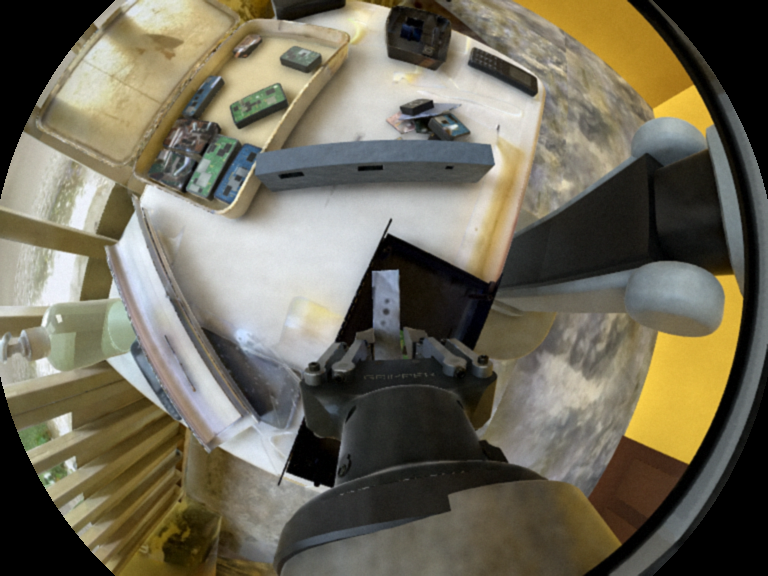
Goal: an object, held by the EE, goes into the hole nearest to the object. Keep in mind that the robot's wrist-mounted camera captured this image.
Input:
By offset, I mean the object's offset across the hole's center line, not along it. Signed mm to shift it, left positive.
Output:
8.5 mm

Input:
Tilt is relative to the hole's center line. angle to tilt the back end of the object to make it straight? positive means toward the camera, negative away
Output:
-5.8°

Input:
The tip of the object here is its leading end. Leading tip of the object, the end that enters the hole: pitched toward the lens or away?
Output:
Away

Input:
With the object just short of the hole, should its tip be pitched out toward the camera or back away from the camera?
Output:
Out toward the camera
